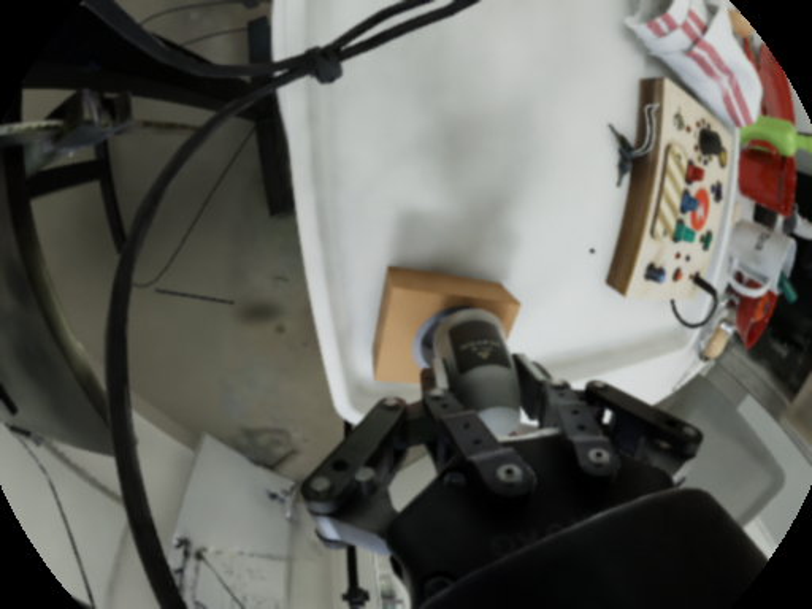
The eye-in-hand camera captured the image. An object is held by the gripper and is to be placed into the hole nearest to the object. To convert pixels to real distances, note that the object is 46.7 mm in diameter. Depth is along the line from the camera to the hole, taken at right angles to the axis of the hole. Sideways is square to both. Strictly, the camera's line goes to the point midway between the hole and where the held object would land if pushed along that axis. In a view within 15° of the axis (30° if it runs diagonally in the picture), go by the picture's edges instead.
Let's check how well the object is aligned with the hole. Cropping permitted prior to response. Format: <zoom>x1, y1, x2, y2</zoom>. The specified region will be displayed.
<zoom>390, 250, 630, 490</zoom>
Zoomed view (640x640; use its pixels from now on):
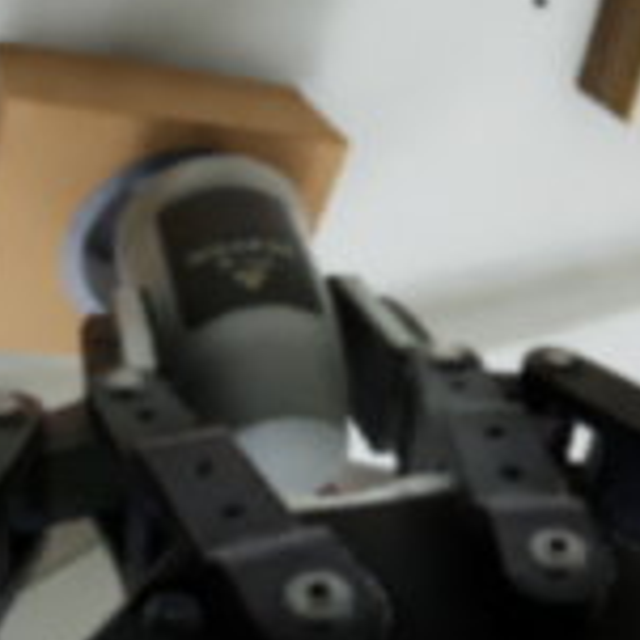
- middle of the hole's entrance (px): (173, 251)
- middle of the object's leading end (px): (209, 238)
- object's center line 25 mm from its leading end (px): (229, 305)
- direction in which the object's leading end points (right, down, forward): [0.00, -0.48, 0.88]
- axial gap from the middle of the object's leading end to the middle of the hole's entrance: 8 mm
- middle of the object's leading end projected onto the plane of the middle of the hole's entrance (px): (200, 220)
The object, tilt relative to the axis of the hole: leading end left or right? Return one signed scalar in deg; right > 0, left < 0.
7
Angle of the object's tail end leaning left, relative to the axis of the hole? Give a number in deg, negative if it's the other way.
7
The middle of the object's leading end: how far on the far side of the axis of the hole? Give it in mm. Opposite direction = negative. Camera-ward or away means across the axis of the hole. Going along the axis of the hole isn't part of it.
-5
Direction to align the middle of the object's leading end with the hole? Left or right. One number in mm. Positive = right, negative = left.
-9
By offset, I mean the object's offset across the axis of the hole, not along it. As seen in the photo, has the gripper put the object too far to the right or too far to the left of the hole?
It has put it too far to the right.
